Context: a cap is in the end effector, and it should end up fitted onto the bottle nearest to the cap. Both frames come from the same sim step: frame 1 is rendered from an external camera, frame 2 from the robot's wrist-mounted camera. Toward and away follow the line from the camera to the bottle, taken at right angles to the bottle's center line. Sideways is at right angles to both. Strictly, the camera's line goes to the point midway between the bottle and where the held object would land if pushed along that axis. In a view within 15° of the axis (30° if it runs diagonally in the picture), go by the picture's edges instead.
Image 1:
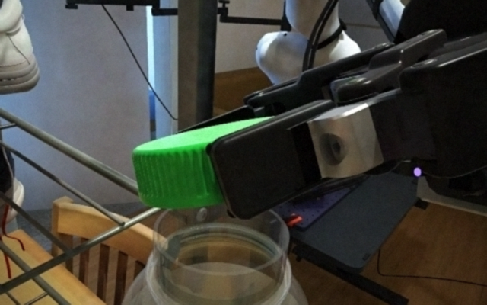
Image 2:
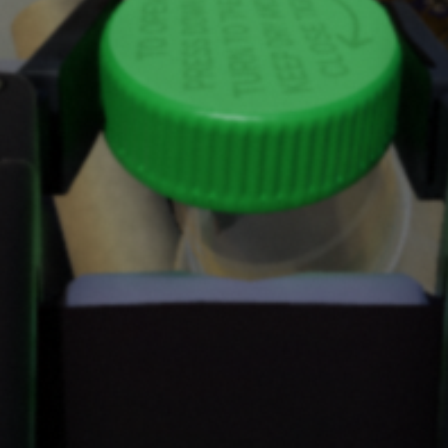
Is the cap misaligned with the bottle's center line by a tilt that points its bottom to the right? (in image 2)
No
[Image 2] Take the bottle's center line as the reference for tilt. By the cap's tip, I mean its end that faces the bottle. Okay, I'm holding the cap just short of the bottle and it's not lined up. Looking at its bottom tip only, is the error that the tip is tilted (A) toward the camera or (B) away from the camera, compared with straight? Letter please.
A
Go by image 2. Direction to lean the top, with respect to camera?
Toward the camera.
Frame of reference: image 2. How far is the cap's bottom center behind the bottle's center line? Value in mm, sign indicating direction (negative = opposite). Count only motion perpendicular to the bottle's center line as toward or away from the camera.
-0.6
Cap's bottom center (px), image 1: (226, 178)
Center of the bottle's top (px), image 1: (222, 228)
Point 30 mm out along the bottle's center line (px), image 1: (226, 153)
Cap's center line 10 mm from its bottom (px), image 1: (220, 150)
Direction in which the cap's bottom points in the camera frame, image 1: [0.19, 0.97, 0.16]
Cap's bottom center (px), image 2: (253, 91)
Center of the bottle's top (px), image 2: (277, 151)
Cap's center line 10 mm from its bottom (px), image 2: (254, 49)
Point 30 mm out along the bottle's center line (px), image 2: (238, 56)
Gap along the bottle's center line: 20.4 mm
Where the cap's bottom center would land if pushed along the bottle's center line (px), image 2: (278, 153)
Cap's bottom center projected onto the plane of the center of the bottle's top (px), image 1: (223, 227)
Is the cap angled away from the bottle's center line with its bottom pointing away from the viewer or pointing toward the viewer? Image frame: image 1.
Toward
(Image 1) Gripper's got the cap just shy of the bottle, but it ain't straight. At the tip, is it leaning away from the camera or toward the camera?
Toward
